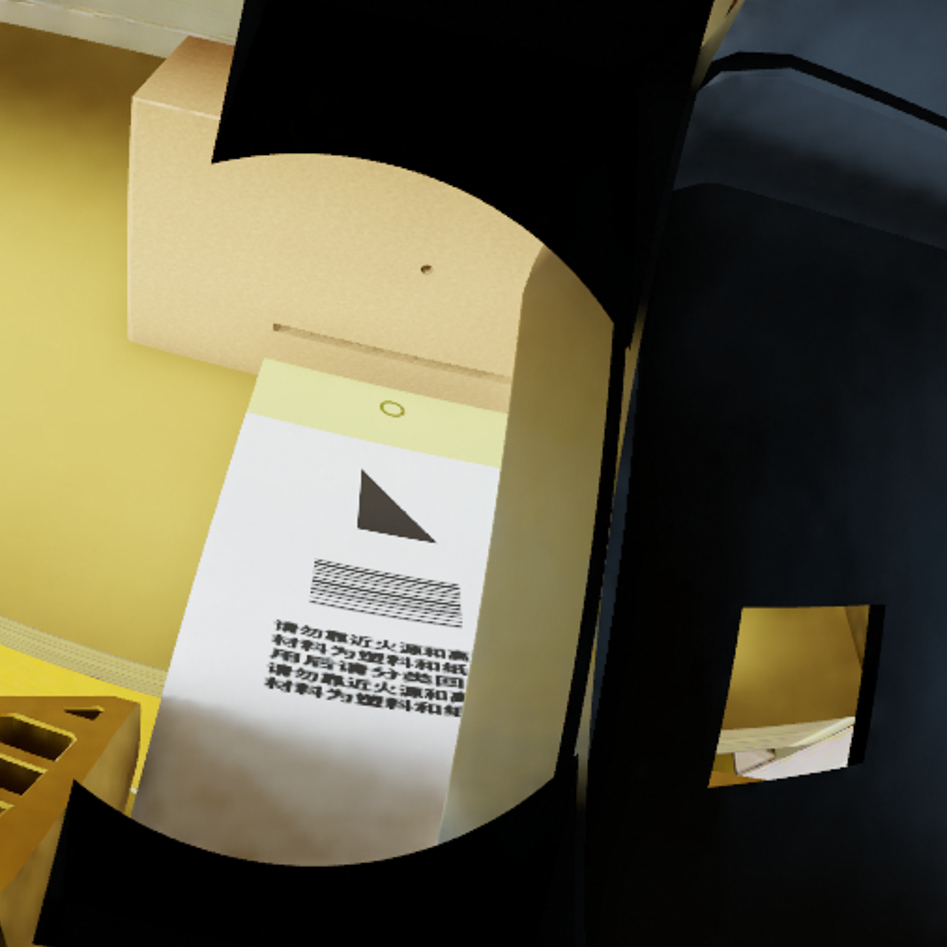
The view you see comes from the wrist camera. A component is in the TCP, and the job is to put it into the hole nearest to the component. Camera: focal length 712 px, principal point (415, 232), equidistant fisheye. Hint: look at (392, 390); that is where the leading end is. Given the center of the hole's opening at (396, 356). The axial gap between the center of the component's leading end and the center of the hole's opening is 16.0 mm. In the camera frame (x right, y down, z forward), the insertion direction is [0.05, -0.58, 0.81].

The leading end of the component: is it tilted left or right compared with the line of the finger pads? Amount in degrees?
Left, 1°

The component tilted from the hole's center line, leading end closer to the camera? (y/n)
No

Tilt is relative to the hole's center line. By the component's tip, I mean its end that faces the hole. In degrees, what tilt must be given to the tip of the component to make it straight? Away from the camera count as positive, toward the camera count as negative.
-13°

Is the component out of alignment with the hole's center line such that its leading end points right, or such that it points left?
Left

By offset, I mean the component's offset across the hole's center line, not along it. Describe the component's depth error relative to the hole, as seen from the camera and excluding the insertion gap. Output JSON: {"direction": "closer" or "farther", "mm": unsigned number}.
{"direction": "closer", "mm": 2.6}

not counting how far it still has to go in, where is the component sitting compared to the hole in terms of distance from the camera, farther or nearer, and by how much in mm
nearer, 2.6 mm
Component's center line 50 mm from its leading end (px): (387, 516)
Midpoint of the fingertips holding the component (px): (385, 767)
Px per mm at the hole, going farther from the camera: 2.3
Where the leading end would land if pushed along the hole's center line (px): (396, 350)
